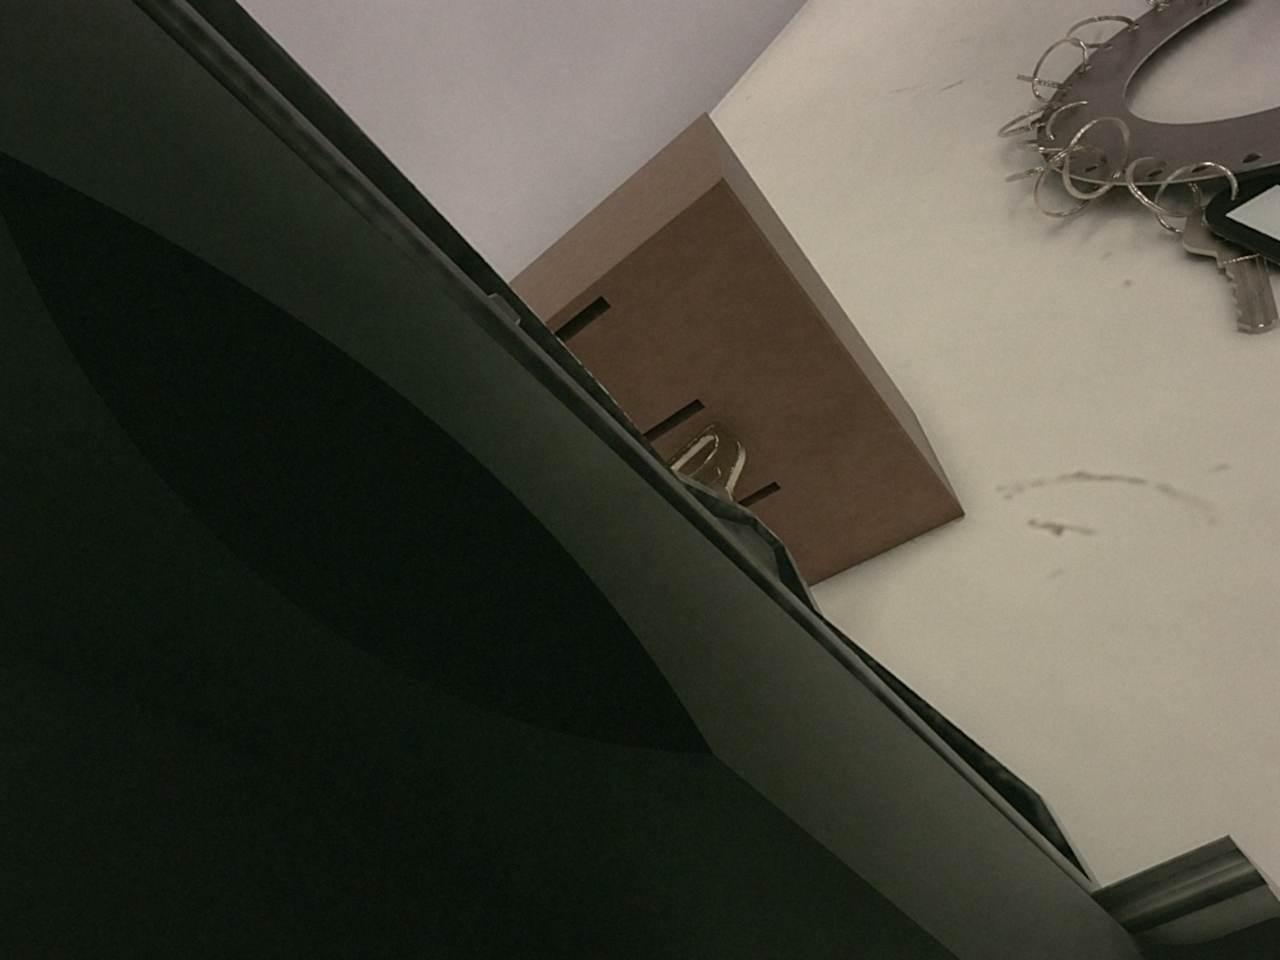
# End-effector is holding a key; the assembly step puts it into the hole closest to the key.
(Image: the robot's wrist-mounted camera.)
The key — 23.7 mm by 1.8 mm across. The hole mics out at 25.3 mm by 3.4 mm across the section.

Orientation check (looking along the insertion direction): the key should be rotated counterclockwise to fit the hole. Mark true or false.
False

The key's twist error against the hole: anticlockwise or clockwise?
The twist error is anticlockwise.

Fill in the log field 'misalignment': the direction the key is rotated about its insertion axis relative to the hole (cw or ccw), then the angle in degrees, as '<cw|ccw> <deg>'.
ccw 6

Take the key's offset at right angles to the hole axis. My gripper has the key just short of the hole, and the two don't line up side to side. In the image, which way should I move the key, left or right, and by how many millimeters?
Left, 6.7 mm

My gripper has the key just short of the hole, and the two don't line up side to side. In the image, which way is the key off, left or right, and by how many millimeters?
Right, 6.7 mm

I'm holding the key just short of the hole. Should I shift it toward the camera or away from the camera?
I should shift it away from the camera.

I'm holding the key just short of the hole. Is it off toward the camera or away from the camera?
It's off toward the camera.

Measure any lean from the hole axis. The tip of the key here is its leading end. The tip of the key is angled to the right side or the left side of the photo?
It is angled to the left side.

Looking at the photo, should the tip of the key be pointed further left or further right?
It should be pointed further right.
